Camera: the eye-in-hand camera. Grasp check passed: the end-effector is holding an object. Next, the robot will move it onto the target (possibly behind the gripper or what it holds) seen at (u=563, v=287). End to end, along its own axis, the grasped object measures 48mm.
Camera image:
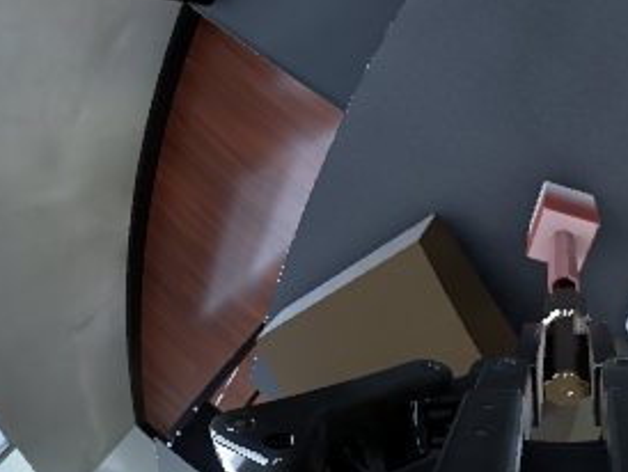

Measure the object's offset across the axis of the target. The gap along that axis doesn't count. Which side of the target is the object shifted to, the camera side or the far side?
The far side, 3 mm.
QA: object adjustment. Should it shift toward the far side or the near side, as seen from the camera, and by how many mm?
Near side, 3 mm
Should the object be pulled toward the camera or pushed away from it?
pulled
